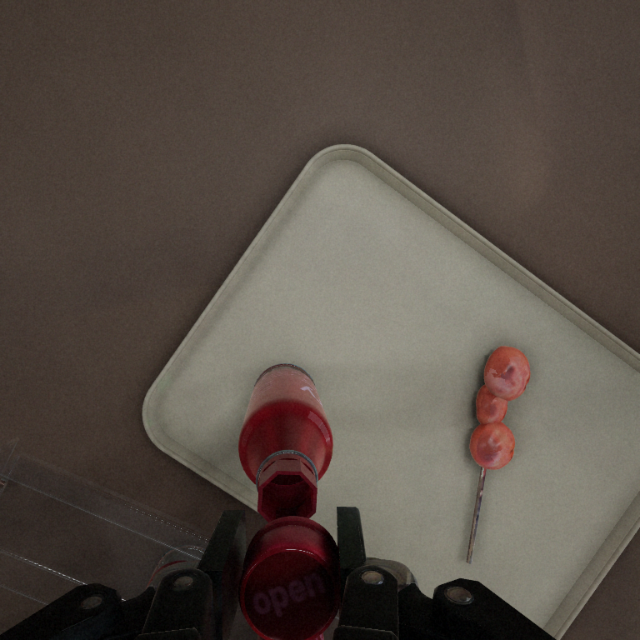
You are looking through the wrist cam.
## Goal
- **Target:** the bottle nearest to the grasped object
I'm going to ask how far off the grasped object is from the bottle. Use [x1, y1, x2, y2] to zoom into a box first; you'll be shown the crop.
[160, 440, 360, 640]
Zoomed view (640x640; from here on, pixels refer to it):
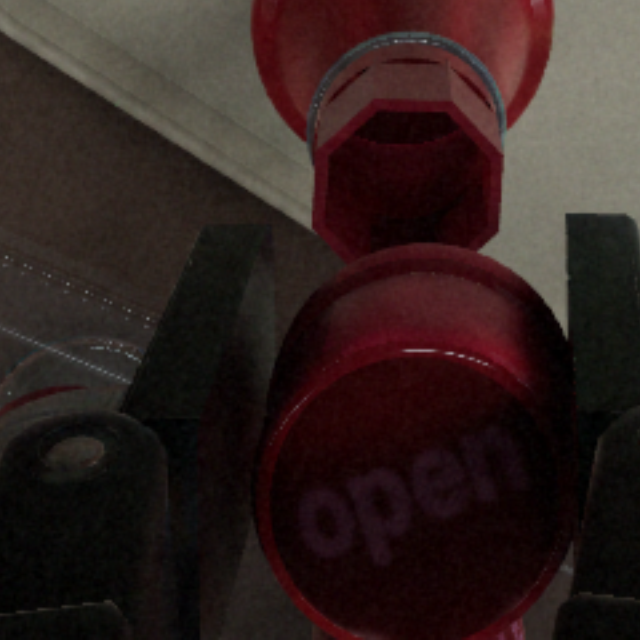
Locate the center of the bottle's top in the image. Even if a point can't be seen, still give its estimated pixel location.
(407, 191)
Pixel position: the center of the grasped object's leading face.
(425, 396)
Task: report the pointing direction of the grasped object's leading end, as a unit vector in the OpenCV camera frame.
[-0.01, 0.01, 1.00]
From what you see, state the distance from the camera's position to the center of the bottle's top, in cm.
19.5 cm
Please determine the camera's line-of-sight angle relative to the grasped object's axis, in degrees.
27 degrees
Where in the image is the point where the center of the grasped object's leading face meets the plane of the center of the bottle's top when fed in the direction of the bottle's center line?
(417, 221)
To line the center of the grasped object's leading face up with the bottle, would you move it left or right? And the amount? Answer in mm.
left, 1 mm
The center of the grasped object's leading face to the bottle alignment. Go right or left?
left
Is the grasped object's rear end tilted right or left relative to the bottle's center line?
left
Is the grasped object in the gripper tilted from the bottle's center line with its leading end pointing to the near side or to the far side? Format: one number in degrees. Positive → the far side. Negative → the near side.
4
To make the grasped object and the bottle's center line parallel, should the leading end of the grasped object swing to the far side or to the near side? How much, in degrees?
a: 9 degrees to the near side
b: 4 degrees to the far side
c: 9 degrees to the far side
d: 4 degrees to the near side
d
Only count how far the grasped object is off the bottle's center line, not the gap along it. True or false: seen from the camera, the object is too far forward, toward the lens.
False
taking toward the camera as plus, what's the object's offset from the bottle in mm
-4 mm
